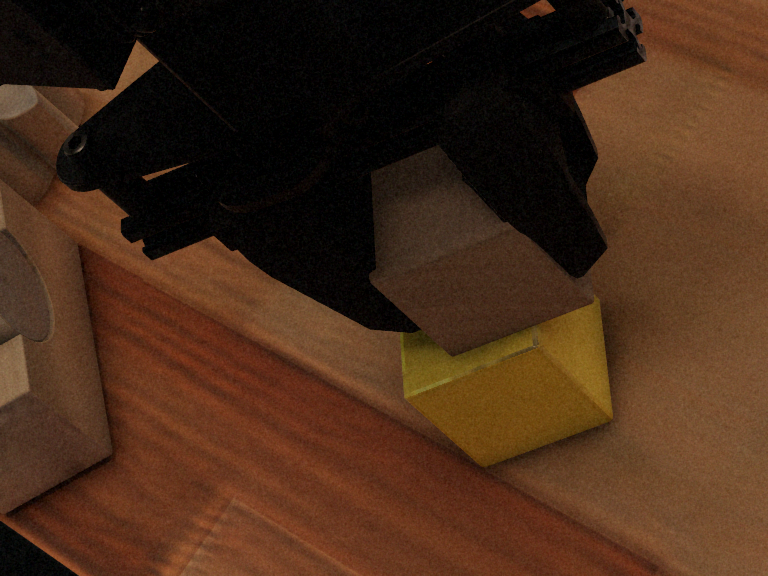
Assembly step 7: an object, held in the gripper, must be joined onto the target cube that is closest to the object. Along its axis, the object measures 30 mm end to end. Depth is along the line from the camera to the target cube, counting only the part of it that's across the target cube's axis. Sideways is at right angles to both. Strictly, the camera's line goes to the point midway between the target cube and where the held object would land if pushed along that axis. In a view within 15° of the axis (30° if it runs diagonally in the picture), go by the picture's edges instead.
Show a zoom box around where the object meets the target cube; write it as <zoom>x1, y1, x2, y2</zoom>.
<zoom>330, 100, 760, 530</zoom>
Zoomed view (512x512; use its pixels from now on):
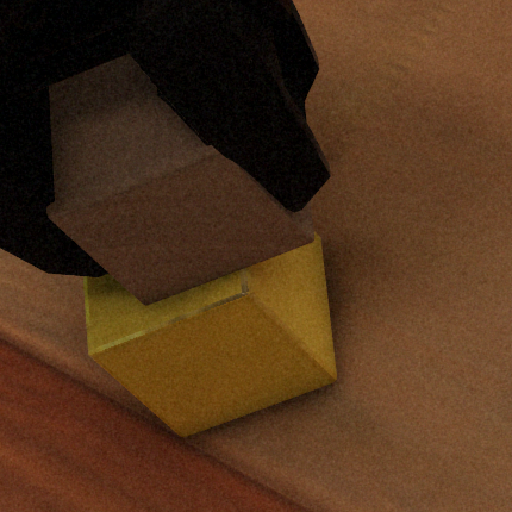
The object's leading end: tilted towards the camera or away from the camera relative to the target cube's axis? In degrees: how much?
Away, 0.6°
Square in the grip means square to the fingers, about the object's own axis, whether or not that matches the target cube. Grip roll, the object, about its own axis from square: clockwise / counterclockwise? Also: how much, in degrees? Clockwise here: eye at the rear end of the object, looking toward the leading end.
Counterclockwise, 0.7°
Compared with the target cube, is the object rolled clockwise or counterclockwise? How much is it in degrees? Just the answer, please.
0.0°
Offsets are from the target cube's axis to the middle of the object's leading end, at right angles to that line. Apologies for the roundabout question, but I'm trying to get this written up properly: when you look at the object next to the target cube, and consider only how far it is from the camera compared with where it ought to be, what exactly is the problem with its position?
It's too close to the camera
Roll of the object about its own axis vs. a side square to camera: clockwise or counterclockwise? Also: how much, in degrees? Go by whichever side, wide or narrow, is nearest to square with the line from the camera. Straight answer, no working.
Clockwise, 31.1°
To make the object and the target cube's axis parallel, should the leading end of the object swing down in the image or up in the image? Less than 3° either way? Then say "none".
none
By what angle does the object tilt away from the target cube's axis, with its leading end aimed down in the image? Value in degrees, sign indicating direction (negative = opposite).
-0.2
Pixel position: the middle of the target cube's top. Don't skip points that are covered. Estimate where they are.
(160, 250)
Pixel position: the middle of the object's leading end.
(222, 200)
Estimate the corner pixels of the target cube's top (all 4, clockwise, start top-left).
(74, 208), (234, 144), (249, 294), (84, 357)
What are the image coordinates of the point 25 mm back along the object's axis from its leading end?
(142, 120)
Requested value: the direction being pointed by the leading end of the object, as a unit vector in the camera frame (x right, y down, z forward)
[0.52, 0.47, 0.71]
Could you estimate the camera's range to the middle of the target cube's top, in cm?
56.3 cm
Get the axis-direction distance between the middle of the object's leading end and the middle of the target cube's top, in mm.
0.3 mm
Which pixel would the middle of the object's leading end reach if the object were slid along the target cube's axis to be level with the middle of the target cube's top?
(223, 201)
